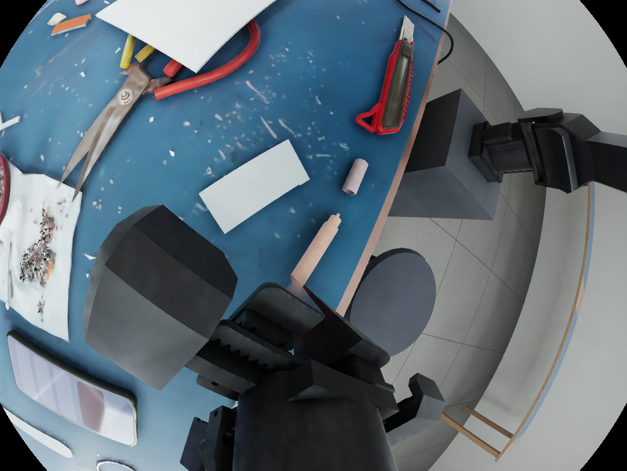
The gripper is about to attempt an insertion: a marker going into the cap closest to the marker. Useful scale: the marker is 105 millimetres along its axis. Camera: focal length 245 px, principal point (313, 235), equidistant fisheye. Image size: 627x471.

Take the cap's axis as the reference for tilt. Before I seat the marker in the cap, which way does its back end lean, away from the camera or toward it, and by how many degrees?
Toward the camera, by 13 degrees.
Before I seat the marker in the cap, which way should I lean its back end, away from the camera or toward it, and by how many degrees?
Away from the camera, by 13 degrees.
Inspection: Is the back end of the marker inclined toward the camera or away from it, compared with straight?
The back end is inclined 13° toward the camera.
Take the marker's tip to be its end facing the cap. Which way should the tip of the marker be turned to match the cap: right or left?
Left
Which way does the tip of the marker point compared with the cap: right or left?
Right
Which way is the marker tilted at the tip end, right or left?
Right
